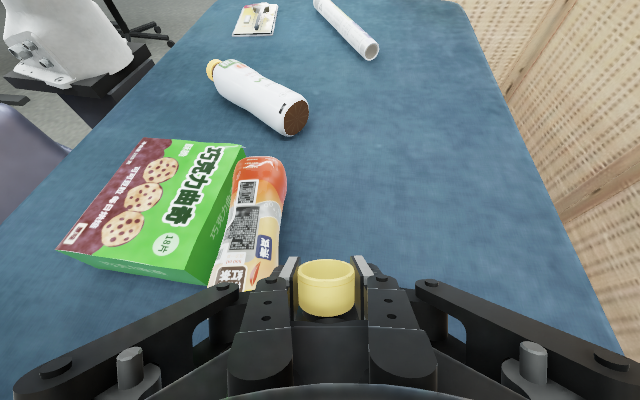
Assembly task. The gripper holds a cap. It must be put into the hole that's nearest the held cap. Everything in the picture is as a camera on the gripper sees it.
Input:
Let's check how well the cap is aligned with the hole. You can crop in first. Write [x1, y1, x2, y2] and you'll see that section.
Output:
[270, 240, 400, 370]
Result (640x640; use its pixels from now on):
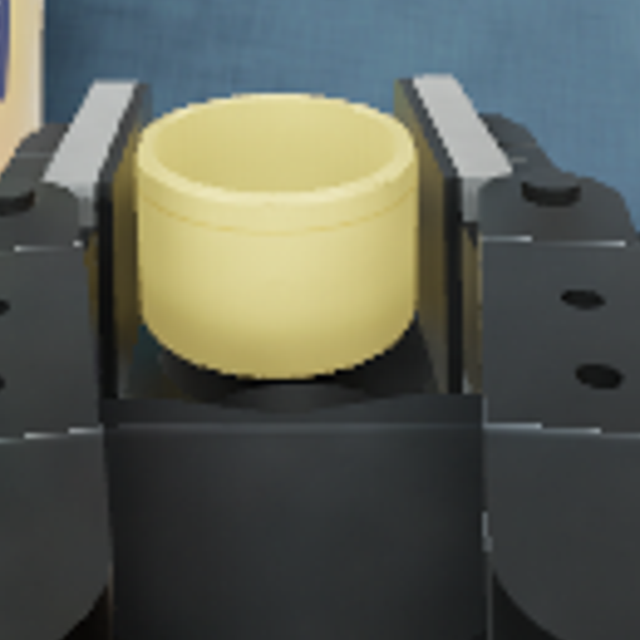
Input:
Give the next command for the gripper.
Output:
Tilt the cap's back end 6° away from the viewer, pivoting on its leading end. Move the cap 0.0023 m to the right and 0.0016 m away from the viewer. Then slide it straight in.
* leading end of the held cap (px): (277, 305)
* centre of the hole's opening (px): (299, 349)
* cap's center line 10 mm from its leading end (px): (276, 218)
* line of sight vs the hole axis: 66°
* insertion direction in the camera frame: [0.02, 1.00, -0.01]
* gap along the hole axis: 0.0056 m
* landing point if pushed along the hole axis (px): (278, 356)
